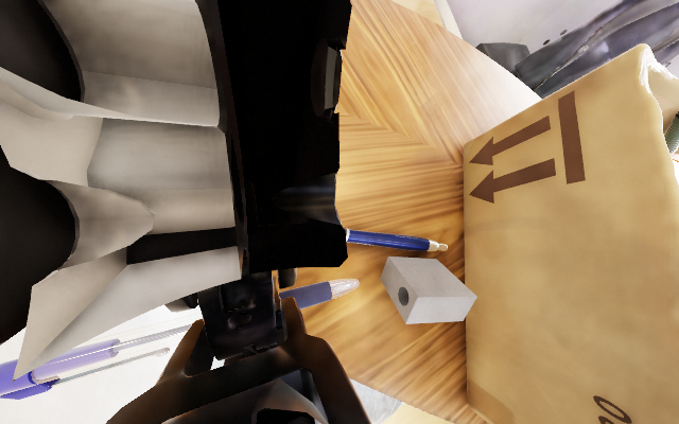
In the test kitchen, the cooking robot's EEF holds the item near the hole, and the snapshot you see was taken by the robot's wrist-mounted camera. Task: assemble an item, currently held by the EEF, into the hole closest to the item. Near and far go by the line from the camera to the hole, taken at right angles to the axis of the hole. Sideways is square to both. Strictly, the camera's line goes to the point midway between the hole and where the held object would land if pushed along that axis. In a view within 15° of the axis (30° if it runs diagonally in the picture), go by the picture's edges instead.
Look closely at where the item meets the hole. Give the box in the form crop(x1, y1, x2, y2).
crop(270, 190, 440, 360)
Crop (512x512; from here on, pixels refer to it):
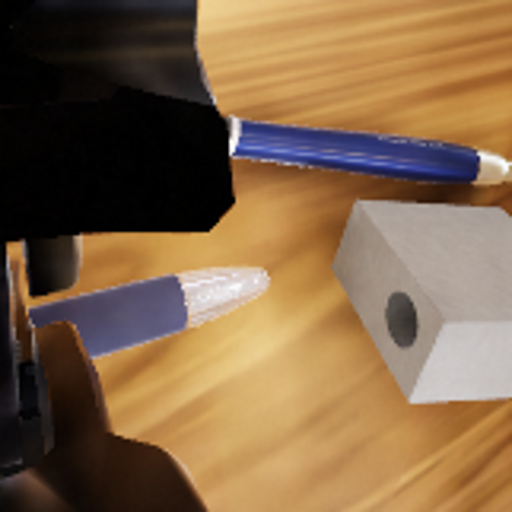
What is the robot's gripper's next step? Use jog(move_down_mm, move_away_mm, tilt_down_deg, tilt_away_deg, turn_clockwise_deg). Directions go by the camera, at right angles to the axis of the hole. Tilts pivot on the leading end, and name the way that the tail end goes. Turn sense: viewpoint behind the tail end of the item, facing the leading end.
jog(7.4, 3.1, -14, 2, 0)
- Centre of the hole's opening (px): [401, 319]
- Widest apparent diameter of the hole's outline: 59 px
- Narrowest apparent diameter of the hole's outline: 31 px
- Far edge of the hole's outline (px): [385, 318]
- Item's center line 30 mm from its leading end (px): [109, 319]
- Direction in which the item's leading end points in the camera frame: [0.92, -0.10, 0.38]
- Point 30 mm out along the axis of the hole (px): [266, 320]
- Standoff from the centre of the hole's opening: 31.5 mm
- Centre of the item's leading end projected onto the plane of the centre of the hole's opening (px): [406, 280]
